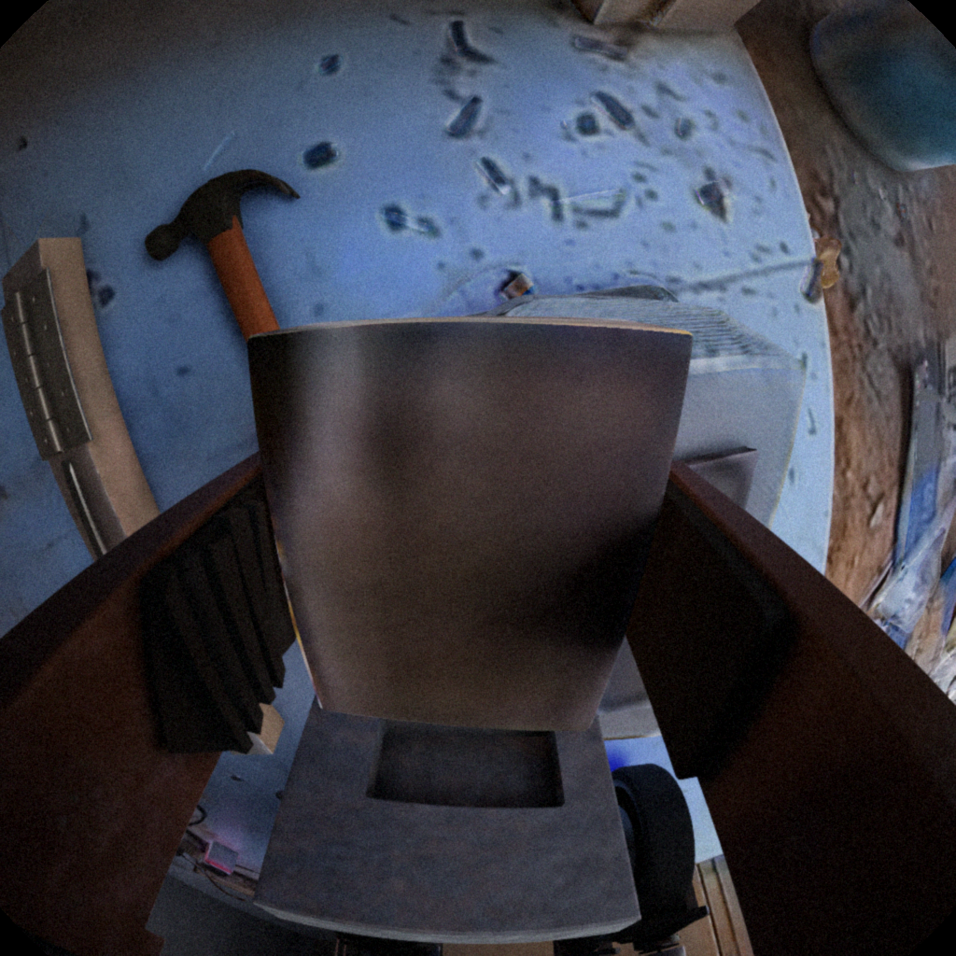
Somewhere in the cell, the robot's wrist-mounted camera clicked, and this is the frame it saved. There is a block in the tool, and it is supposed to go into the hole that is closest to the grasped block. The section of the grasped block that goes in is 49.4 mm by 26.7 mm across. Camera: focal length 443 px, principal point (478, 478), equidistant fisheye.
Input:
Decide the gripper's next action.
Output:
Shift the block 9.1 mm away from the camera. Then push it straight in.
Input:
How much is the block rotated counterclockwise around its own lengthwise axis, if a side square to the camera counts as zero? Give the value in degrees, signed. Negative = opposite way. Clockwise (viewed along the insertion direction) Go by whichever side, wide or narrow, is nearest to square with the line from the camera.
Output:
-2
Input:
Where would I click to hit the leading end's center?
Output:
(459, 680)
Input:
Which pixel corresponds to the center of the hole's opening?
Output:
(465, 762)
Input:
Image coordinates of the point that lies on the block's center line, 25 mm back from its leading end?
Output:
(460, 581)
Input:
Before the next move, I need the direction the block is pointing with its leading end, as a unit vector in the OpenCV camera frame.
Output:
[-0.04, 0.92, 0.39]
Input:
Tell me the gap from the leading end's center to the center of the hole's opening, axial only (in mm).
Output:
49.7
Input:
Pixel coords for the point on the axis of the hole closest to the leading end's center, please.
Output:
(467, 648)
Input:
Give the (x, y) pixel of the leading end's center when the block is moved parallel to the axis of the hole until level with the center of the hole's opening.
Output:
(459, 788)
